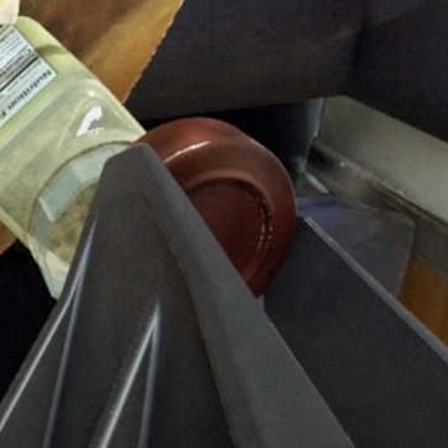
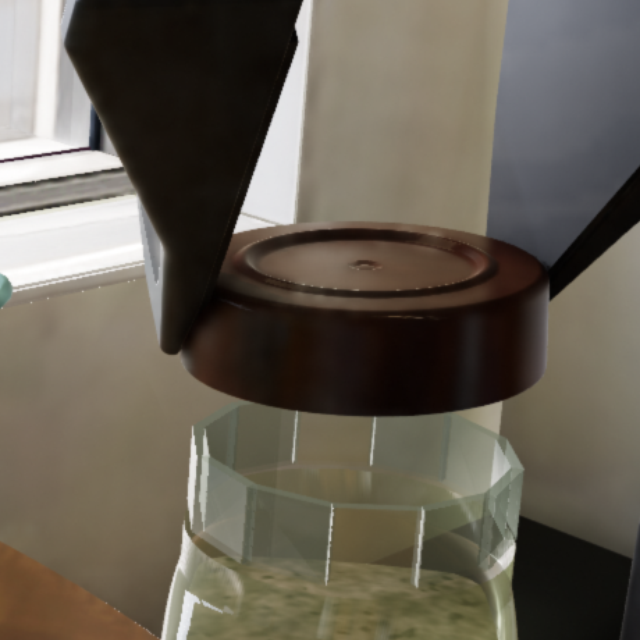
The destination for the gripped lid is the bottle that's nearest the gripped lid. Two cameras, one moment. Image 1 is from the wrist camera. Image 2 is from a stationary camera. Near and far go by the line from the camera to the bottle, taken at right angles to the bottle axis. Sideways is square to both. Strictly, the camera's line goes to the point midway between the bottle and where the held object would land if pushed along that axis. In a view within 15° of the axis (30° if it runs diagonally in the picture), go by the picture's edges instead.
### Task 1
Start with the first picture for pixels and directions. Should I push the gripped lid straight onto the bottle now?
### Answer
Not yet. Tilt the gripped lid's rear end 4° farther from the camera, pivoting on its leading end. Shift the gripped lid 14 mm left and 1 mm farther from the camera. Then push it straight on.
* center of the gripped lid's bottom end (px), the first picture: (181, 213)
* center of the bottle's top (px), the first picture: (123, 239)
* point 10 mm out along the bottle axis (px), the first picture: (142, 267)
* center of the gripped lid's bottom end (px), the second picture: (362, 357)
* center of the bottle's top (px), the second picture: (356, 447)
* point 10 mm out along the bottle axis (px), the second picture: (363, 365)
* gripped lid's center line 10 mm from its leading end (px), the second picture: (364, 278)
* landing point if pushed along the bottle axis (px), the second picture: (357, 409)
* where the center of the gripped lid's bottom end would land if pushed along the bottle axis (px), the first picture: (167, 197)
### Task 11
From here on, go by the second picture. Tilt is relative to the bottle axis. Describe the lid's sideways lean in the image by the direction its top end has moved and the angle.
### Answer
Left, 4°
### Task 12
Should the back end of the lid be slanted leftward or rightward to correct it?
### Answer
It should be slanted rightward.
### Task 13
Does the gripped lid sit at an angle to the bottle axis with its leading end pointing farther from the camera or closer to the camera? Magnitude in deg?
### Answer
0°
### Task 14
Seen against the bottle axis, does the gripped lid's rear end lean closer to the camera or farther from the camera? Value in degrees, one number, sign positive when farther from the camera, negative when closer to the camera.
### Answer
0
